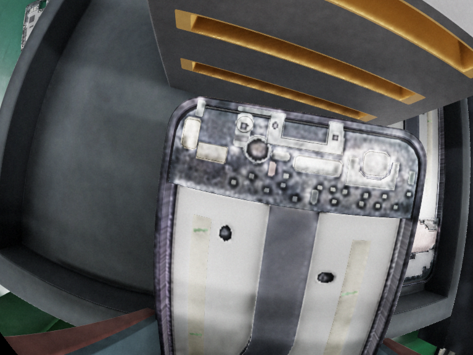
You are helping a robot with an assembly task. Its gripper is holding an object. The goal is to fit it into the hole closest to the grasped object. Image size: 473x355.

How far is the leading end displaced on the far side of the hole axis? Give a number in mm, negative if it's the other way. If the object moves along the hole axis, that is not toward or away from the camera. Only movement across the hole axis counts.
1
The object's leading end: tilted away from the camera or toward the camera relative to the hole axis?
Toward
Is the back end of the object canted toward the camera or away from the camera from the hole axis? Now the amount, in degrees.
Away, 9 degrees
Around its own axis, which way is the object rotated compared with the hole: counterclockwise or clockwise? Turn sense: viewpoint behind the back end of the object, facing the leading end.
Counterclockwise
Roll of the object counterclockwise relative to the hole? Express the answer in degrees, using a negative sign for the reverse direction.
16
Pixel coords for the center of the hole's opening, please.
[314, 60]
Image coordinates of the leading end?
[304, 114]
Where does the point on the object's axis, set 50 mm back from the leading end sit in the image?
[277, 282]
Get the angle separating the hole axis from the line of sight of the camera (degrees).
59 degrees
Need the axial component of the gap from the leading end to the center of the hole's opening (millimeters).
17 mm
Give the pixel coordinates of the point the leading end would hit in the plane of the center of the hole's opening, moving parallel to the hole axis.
[313, 61]
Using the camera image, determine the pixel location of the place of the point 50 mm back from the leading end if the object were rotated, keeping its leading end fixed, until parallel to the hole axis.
[274, 294]
